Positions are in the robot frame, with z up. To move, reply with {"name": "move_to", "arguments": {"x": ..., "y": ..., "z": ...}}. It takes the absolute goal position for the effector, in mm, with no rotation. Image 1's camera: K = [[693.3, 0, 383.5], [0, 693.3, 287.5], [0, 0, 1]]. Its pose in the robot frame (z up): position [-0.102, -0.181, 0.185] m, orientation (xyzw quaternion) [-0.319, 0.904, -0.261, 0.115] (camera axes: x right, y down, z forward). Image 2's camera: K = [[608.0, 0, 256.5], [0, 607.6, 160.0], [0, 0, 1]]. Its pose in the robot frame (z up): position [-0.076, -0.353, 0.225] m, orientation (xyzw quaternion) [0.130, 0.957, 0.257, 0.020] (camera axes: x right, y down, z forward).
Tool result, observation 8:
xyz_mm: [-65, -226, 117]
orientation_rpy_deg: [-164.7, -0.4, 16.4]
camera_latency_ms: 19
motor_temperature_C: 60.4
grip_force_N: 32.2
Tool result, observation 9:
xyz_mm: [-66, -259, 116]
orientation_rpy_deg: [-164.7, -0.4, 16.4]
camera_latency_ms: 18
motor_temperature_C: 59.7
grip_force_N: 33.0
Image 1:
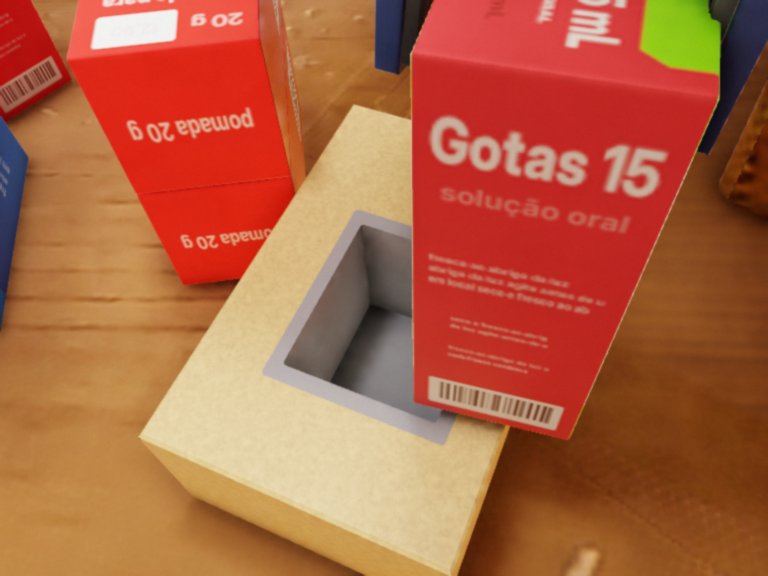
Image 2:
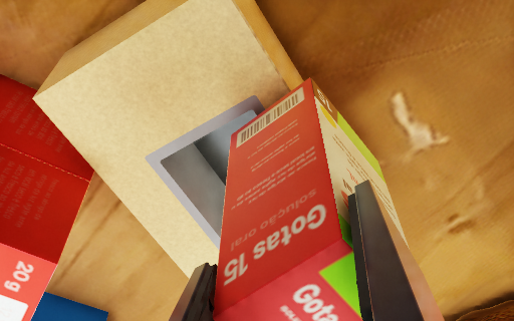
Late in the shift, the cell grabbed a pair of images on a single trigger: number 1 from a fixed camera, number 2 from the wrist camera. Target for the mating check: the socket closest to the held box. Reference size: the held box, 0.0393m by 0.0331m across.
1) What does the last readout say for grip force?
33.0 N
